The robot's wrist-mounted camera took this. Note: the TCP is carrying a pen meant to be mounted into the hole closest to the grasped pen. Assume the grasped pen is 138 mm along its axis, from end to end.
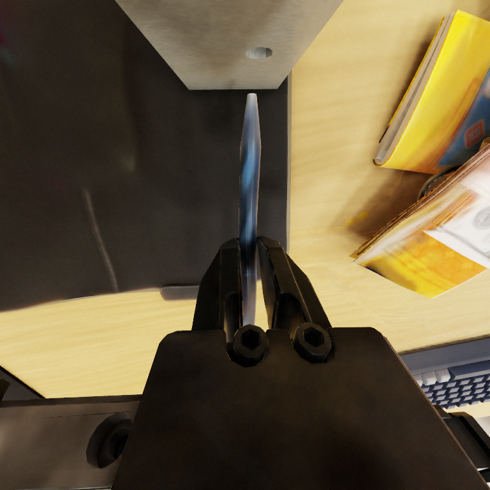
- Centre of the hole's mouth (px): (259, 53)
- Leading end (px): (251, 94)
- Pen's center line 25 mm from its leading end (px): (251, 159)
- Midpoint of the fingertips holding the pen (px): (247, 240)
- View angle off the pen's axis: 73.8°
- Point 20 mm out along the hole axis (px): (258, 115)
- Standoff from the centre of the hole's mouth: 12.8 mm
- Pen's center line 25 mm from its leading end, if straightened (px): (251, 159)
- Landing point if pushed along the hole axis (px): (251, 53)
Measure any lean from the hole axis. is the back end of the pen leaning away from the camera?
no
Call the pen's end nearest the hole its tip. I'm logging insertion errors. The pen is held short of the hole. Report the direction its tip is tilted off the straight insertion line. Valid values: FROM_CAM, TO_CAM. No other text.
FROM_CAM
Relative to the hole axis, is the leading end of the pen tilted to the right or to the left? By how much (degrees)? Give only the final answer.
0.8° right
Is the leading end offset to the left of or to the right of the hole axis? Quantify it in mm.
2.9 mm left
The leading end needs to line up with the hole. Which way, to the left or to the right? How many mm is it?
2.9 mm right
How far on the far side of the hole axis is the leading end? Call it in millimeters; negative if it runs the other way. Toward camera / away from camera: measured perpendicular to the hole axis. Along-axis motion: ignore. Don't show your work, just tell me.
0.1
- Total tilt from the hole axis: 5.7°
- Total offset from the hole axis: 2.9 mm
